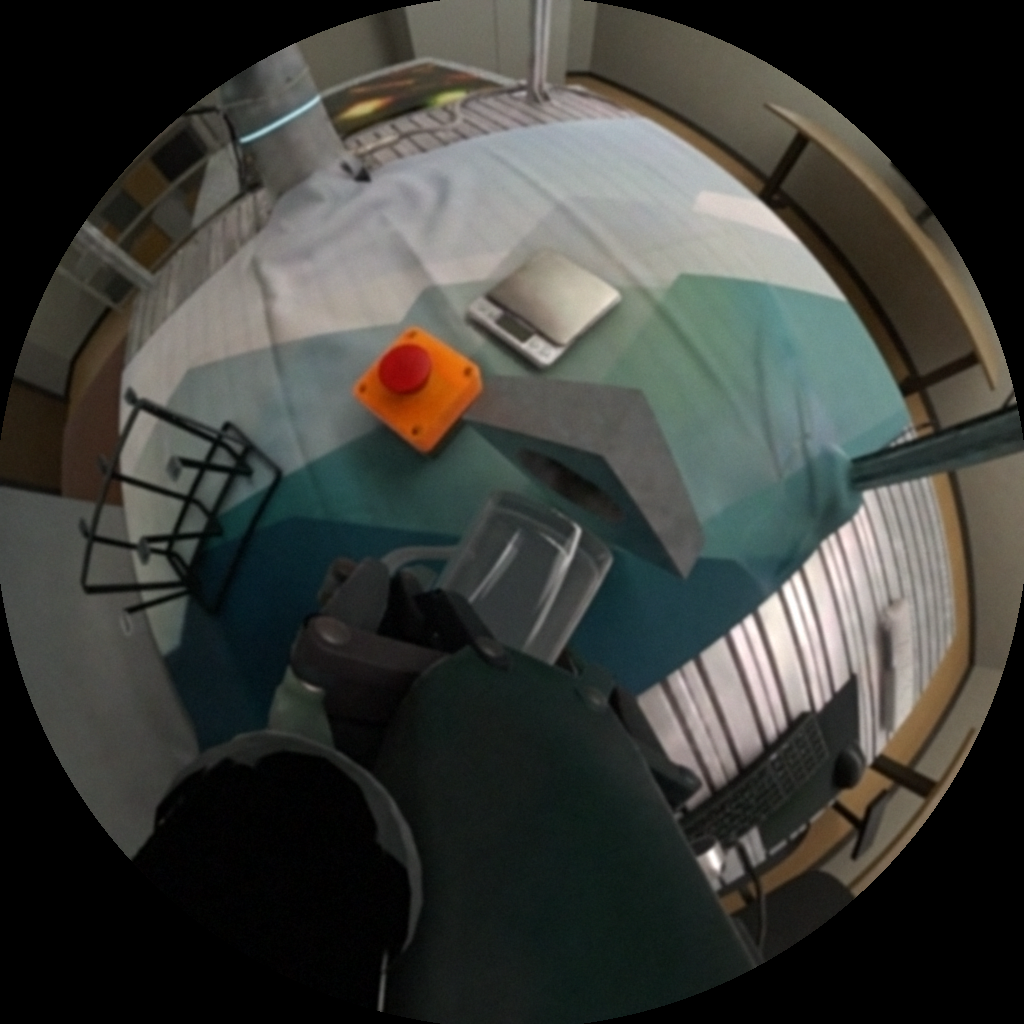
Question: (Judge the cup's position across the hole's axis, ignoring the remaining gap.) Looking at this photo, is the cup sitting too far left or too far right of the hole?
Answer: It's sitting too far right.
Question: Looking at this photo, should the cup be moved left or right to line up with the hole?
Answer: It should be moved left.
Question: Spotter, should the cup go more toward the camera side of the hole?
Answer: No
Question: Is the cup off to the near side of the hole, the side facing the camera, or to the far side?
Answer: near
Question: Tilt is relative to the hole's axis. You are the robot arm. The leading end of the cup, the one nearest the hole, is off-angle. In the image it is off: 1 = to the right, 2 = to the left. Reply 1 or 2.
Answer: 2
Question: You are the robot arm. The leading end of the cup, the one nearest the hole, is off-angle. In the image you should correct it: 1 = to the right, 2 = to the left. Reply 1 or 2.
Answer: 1
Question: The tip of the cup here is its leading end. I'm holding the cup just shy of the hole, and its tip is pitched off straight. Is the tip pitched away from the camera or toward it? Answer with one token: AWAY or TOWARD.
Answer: AWAY
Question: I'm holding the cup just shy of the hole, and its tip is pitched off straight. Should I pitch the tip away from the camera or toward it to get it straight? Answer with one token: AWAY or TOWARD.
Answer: TOWARD
